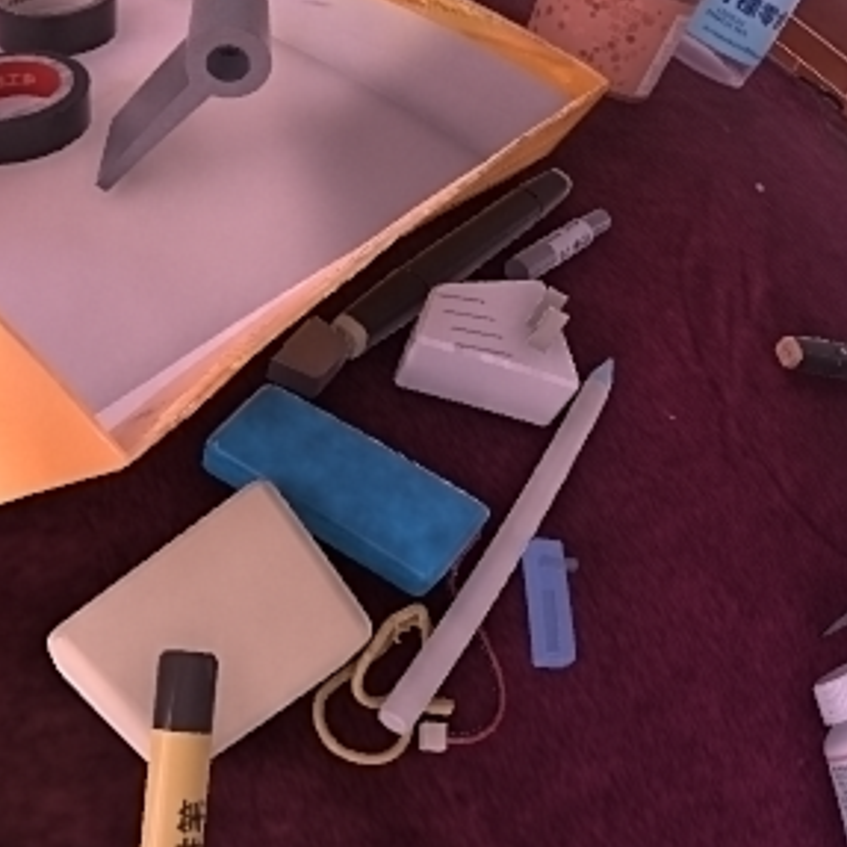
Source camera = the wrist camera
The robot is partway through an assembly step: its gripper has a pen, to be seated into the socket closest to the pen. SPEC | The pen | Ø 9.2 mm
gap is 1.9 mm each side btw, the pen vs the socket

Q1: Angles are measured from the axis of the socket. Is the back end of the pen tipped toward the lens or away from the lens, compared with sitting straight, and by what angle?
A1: Away from the lens, 13°
